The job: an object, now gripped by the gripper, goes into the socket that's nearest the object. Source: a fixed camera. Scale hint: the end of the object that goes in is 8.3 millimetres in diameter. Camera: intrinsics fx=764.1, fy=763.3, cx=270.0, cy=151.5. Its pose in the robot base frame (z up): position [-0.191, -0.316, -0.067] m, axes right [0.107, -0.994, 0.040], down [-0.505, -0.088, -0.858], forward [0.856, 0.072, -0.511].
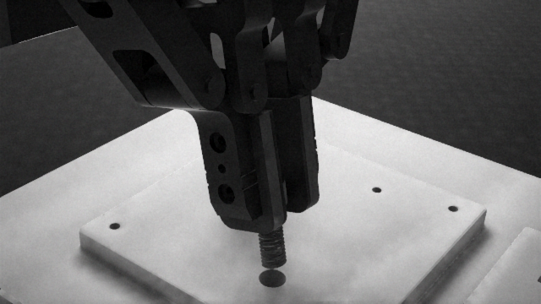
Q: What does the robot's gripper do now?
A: Tilt the object's top 9° right and 14° towards the camera, pivoting on its leading end. Then push it straight in.

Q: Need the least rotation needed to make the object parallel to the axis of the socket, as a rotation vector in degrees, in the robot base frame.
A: [10, -14, 0]

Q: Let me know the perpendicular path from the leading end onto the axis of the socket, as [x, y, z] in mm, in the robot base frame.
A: [0.1, 0.3, 0.0]

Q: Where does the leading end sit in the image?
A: (274, 263)

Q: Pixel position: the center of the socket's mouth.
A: (272, 278)

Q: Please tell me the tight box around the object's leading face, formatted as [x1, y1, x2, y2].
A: [261, 257, 286, 268]

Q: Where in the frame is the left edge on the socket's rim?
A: (259, 277)

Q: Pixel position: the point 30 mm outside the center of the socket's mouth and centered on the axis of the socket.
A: (276, 204)

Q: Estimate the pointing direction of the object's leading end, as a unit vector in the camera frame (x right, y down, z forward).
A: [0.11, 0.96, 0.27]

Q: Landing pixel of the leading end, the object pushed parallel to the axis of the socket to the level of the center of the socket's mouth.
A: (273, 278)
